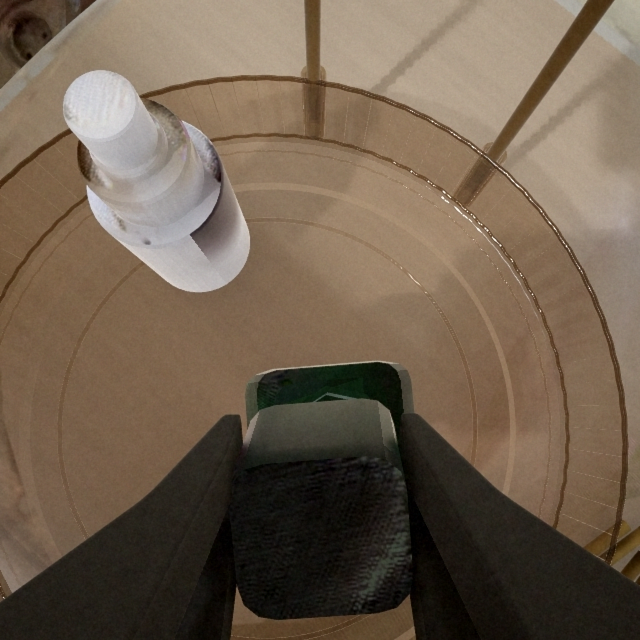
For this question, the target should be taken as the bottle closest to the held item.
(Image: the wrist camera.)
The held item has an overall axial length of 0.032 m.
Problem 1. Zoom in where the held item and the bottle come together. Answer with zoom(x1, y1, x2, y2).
zoom(130, 300, 420, 590)
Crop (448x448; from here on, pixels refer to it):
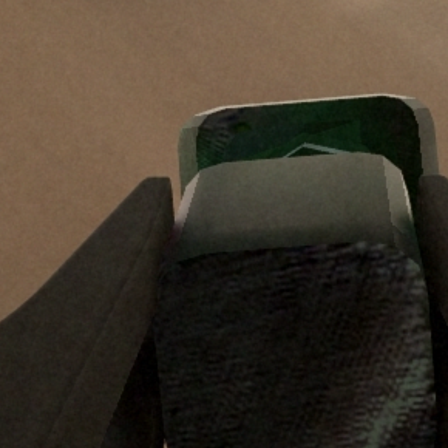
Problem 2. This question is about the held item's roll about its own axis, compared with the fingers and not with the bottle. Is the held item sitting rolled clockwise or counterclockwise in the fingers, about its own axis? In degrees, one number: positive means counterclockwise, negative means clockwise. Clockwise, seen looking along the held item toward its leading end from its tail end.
5
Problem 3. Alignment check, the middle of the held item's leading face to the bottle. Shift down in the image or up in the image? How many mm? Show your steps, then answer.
Leading end at (300, 261), bottle at (318, 216)
Gap along the axis ≈ 6.5 mm
Pushed straight on, it lands at (299, 257)
Its miss has a component of 41.3 px down in the image
Scale that way ≈ 7.2 px/mm
Offset = 41.3 / 7.2 = 5.7 mm
Final answer: up, 5.7 mm
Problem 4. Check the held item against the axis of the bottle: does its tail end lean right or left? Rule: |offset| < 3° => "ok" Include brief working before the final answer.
Leading end at (300, 261)
30 mm back along its center line: (295, 361)
If it were straight, that would be at (302, 289)
The difference has a component of 6.9 px left
At about 9.59 px/mm, that's 6.9 / 9.59 = 0.7 mm
Its tail end leans asin(0.7 / 30) = 1° that way, so its leading end points right
Final answer: ok
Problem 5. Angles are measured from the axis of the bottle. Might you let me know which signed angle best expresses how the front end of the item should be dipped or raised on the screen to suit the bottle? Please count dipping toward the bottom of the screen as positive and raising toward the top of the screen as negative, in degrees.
+14°
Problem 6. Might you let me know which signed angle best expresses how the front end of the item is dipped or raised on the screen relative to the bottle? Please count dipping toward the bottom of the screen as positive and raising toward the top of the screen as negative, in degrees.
-14°
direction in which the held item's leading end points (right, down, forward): [0.02, -0.11, 0.99]
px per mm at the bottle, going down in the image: 7.2
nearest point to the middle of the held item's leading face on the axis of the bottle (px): (320, 218)
